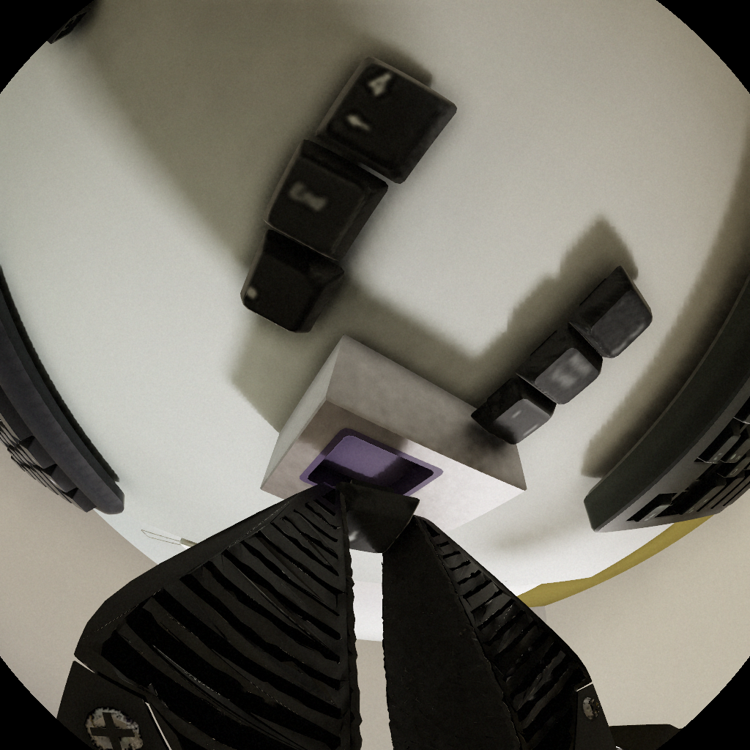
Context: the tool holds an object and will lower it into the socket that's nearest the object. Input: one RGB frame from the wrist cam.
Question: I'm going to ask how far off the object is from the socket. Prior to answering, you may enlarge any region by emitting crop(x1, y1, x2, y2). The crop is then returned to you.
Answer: crop(220, 360, 490, 630)
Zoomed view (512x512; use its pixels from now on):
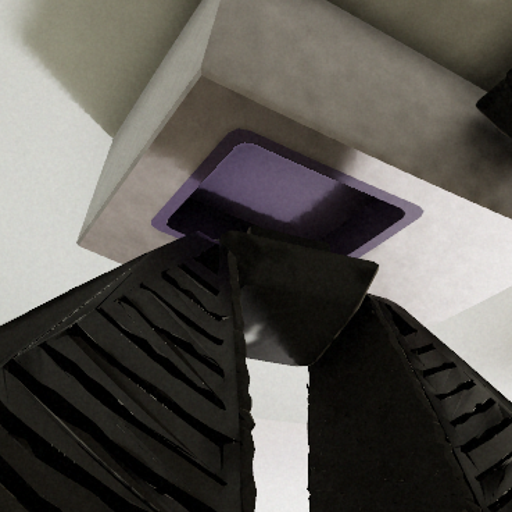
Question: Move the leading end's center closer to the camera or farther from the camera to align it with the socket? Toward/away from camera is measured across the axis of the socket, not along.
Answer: farther
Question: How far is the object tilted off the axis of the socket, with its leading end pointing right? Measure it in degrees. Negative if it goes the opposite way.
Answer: -6
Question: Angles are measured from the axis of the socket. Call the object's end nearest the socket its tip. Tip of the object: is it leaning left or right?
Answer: Left.
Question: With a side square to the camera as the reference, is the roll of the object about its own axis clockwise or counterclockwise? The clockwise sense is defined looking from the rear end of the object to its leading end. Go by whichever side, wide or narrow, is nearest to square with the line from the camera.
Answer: clockwise
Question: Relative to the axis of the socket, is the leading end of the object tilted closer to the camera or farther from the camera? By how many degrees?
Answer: farther, 12 degrees
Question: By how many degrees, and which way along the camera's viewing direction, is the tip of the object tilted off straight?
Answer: 12° away from the camera
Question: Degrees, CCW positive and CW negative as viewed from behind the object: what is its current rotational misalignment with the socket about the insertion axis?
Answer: 11°
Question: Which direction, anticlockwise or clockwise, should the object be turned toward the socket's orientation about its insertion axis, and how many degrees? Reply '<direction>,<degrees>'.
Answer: clockwise,11
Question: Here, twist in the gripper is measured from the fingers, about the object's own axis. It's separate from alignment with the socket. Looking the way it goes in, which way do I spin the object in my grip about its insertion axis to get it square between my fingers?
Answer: Clockwise
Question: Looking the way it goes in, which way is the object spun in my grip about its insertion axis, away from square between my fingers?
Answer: Counterclockwise
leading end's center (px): [276, 261]
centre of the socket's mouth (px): [280, 221]
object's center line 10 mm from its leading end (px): [278, 328]
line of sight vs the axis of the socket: 58 degrees
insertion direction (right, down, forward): [0.09, -0.63, 0.77]
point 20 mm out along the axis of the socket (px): [262, 367]
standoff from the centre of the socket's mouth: 7 mm
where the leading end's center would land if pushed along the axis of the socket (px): [282, 215]
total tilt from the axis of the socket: 14 degrees
